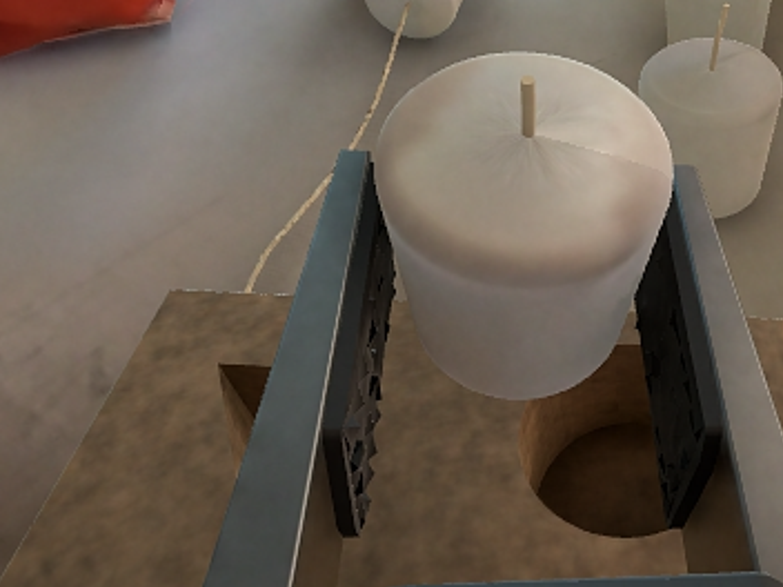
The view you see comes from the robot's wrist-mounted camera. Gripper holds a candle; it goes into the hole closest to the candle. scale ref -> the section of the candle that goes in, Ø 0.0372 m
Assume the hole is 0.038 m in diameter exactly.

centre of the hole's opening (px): (626, 432)
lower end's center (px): (520, 309)
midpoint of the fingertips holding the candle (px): (519, 224)
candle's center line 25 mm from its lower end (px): (524, 216)
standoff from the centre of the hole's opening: 24.1 mm
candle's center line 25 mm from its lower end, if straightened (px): (500, 200)
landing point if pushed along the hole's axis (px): (534, 390)

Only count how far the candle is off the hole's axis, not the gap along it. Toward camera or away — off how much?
11.1 mm away from the camera.

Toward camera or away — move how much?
11.1 mm toward the camera.

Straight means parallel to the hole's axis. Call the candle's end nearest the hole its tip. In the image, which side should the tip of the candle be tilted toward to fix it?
Right

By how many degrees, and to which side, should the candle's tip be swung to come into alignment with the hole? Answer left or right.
7 degrees, right

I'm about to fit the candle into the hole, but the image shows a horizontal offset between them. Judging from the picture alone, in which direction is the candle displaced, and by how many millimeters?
Left, 15.4 mm.

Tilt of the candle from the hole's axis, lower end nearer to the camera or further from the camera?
further
